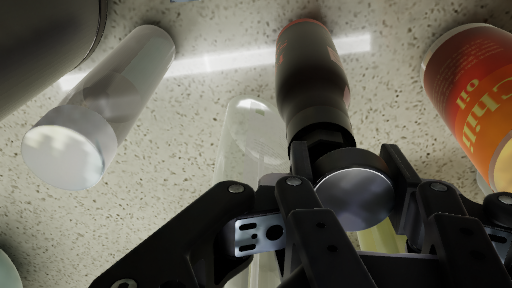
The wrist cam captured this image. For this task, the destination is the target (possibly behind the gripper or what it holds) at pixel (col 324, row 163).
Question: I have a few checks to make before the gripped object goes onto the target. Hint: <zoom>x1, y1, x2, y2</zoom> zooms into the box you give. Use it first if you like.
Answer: <zoom>240, 90, 410, 260</zoom>
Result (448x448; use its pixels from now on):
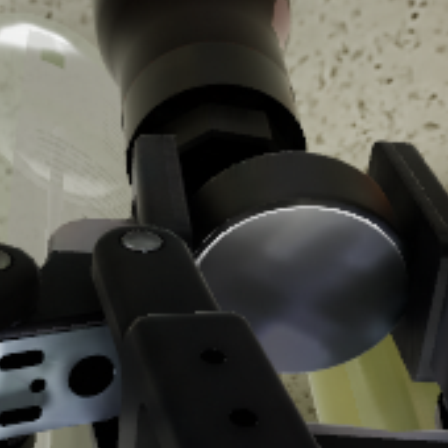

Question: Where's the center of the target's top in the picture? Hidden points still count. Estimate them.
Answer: (221, 194)

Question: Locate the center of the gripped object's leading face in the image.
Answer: (283, 239)

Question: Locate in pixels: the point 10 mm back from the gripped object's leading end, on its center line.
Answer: (293, 282)

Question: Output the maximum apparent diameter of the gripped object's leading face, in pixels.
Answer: 220 px

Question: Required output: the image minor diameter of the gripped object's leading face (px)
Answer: 170 px

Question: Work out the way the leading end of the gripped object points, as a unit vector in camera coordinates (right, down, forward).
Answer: [0.06, -0.53, 0.85]

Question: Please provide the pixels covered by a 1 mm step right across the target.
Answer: 5.9

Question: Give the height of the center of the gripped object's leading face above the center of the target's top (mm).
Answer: 21.5 mm

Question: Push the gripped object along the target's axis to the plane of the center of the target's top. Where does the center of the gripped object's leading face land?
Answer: (263, 159)

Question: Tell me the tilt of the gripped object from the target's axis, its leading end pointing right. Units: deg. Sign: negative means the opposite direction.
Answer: 0

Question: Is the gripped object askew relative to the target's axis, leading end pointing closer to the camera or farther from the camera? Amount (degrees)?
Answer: Farther, 2°

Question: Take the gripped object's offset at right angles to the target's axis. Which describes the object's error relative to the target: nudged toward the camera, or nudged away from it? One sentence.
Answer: It's nudged toward the camera.
